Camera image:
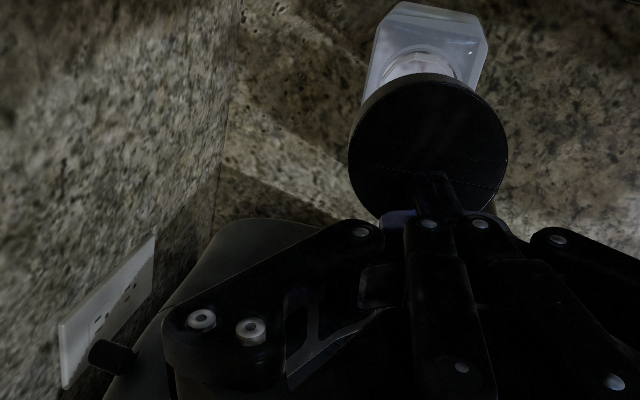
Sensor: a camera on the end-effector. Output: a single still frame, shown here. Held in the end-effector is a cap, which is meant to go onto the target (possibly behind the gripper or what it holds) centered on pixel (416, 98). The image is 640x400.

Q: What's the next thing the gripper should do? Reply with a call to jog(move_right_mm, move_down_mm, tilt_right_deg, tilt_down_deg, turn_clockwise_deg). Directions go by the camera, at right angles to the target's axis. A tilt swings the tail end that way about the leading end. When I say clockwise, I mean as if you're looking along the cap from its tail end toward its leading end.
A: jog(-8.1, 15.9, -9, 4, 0)
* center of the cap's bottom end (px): (420, 145)
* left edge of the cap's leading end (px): (348, 142)
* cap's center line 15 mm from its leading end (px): (424, 157)
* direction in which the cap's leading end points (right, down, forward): [0.08, -0.40, 0.91]
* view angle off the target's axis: 16 deg
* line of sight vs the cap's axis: 18 deg
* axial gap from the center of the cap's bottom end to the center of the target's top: 122.5 mm
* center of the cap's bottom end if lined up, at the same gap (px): (395, 180)
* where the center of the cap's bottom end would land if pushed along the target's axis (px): (432, 73)
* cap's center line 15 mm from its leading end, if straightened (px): (417, 160)
